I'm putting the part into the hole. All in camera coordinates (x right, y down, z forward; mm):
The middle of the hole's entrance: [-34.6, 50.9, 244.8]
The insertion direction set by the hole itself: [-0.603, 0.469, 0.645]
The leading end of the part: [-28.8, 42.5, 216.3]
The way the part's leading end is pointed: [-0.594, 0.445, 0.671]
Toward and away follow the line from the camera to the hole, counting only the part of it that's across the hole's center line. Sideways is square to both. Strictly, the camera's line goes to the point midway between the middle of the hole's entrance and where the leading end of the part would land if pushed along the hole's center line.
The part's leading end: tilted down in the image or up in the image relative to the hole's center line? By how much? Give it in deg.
Up, 1°

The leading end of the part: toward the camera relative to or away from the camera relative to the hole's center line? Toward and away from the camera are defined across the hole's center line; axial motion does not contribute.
Toward

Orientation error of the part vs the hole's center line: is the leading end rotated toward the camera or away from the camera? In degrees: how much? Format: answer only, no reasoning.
Away, 2°
